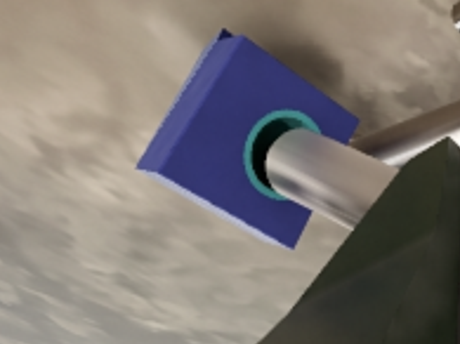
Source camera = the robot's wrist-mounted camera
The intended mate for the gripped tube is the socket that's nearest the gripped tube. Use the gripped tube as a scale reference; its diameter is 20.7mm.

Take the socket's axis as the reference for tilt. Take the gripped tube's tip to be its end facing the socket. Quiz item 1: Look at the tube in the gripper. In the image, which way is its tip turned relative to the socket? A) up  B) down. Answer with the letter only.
A

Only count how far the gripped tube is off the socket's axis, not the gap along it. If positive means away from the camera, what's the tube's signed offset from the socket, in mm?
+3.1 mm

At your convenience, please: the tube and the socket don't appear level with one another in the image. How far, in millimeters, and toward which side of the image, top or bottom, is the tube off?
Toward the bottom, 2.1 mm

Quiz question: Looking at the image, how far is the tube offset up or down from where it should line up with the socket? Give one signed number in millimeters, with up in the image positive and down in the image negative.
-2.1 mm

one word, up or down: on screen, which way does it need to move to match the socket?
up

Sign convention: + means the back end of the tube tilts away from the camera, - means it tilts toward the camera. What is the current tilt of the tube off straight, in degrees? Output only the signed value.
-5

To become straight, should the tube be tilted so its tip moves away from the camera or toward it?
It should be tilted so its tip moves toward the camera.

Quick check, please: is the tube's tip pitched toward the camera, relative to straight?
No
